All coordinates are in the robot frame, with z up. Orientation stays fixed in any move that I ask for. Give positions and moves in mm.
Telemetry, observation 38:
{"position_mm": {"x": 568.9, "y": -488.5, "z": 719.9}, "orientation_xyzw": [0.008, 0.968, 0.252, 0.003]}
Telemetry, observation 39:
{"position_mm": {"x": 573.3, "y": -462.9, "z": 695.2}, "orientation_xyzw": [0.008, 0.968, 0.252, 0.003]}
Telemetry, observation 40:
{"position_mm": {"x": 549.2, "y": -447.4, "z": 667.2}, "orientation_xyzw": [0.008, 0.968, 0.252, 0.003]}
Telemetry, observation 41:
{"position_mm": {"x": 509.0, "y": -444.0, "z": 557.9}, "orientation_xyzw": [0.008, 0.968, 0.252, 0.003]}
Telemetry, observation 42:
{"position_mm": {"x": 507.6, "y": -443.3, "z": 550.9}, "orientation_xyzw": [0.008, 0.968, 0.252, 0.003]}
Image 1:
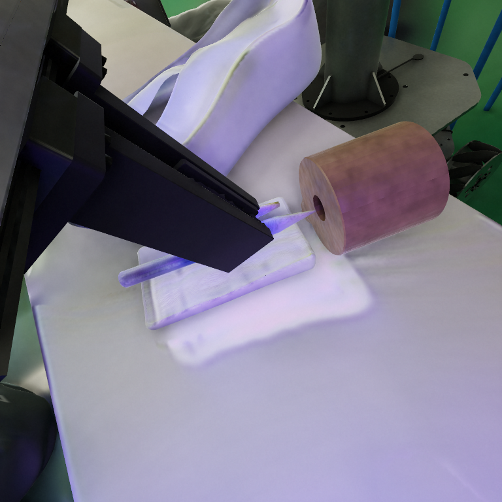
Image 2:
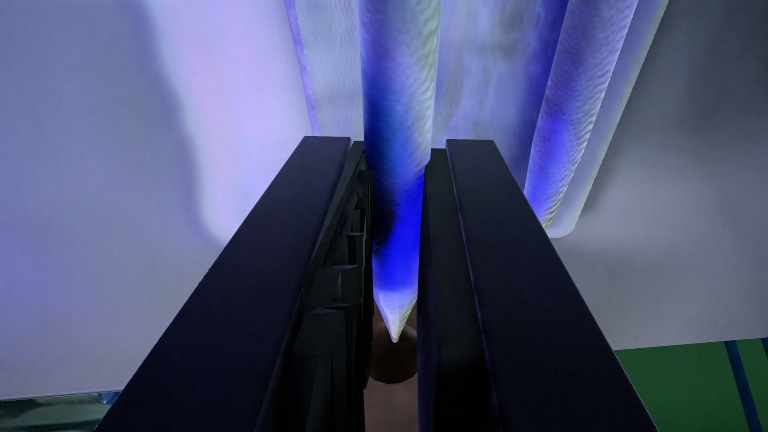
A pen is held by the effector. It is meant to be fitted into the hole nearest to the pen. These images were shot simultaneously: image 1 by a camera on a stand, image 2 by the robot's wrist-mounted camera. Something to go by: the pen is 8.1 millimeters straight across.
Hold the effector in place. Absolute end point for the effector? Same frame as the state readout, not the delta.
{"x": 507.6, "y": -443.3, "z": 550.9}
